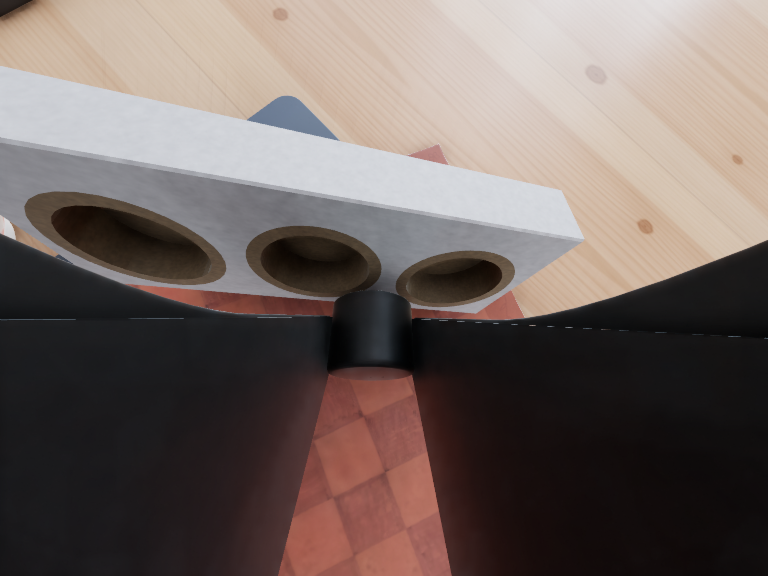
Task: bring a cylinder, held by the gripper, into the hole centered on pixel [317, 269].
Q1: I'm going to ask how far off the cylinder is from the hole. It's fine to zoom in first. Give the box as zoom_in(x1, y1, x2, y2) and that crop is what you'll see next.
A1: zoom_in(190, 140, 510, 460)
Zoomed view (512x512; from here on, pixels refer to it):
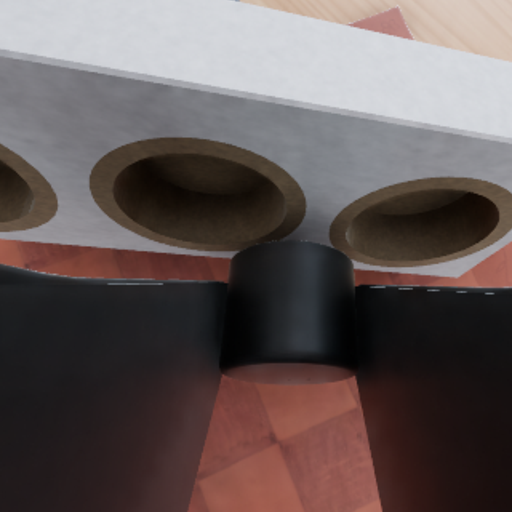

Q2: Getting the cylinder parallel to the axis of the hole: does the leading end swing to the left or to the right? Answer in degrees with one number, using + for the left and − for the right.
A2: +0.9

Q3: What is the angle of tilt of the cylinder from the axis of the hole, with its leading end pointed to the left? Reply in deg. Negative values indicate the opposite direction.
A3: -0.9

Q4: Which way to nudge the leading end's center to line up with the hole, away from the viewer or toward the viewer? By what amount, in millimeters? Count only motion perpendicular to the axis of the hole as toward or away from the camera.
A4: 13 mm toward

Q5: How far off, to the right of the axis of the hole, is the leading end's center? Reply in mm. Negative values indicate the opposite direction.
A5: +20

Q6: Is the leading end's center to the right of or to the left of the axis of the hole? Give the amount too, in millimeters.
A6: 20 mm right

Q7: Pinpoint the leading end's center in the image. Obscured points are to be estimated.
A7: (291, 268)

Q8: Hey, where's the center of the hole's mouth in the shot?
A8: (203, 207)

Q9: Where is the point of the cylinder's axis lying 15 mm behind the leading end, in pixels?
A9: (290, 331)

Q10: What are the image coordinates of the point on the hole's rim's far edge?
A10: (208, 244)

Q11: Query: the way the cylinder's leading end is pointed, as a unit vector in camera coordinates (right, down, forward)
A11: [0.00, -0.88, 0.47]

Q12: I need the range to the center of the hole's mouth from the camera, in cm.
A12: 8.8 cm

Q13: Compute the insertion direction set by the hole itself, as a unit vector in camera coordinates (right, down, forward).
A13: [-0.02, -0.89, 0.46]

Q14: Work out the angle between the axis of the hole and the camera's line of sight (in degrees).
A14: 59.1

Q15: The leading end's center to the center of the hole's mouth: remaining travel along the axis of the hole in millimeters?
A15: 7 mm

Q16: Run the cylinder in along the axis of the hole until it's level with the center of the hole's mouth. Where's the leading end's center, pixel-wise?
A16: (292, 240)
